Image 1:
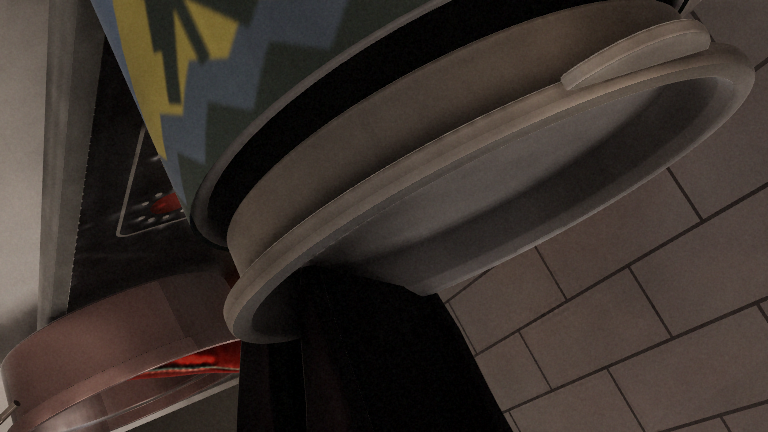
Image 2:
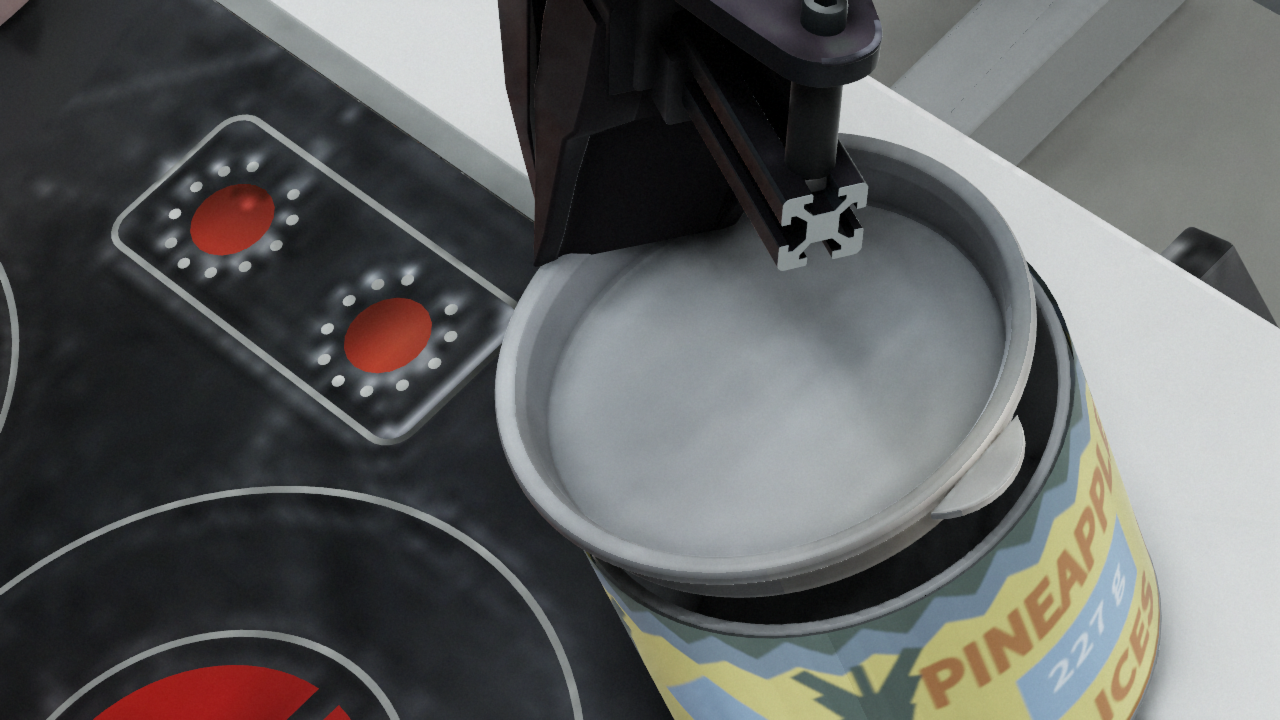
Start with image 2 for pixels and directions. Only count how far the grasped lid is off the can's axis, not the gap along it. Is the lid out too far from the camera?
Yes
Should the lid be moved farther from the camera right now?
No
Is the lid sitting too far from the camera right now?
Yes
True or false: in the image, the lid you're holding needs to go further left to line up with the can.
False
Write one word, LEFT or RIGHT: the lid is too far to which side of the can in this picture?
LEFT
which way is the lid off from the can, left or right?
left
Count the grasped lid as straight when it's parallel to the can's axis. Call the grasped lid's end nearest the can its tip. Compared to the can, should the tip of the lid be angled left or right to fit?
Right.
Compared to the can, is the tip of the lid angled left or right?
Left.
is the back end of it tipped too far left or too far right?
right
